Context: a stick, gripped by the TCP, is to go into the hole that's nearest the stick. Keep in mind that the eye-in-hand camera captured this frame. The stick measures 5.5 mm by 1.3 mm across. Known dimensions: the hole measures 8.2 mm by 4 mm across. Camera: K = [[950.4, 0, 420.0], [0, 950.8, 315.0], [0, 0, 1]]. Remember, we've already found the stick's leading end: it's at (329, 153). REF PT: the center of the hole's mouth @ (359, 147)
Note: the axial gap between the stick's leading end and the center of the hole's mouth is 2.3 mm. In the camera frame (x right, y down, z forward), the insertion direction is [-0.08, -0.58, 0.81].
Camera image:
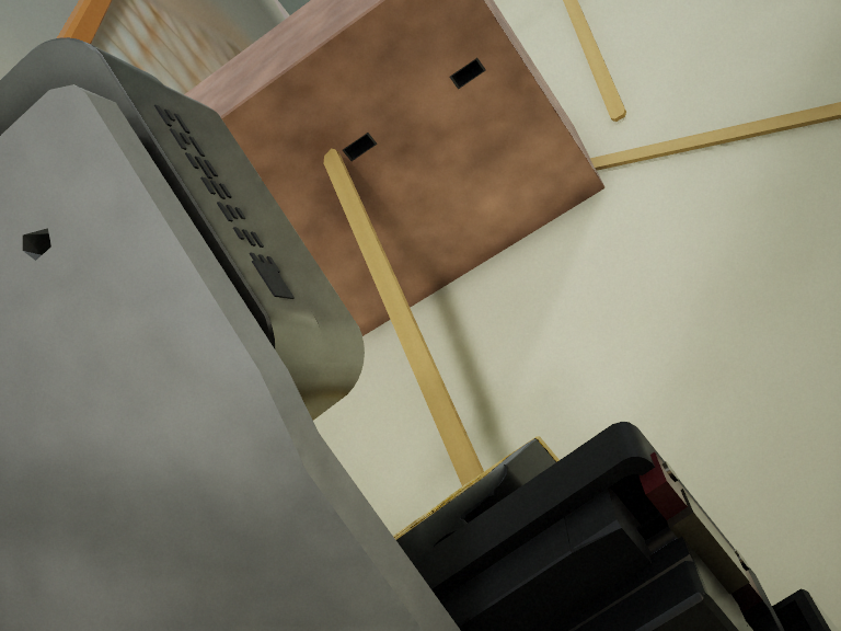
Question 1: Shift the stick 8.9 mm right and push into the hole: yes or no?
No. Swing the stick's back end 14° left and 10° towards the camera, pivoting on its leading end. Twist it 11° clockwise, as seen from its back end. Then make that move, and push it straight in.
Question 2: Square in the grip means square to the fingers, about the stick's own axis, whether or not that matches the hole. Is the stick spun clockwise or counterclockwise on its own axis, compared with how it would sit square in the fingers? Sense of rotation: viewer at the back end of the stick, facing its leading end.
Counterclockwise
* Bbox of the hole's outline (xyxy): [344, 134, 375, 159]
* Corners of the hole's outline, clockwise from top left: (344, 149), (366, 134), (375, 144), (352, 159)
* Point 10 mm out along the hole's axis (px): (360, 162)
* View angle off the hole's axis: 26°
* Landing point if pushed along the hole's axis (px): (329, 149)
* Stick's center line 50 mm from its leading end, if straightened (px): (330, 241)
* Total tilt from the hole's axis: 17°
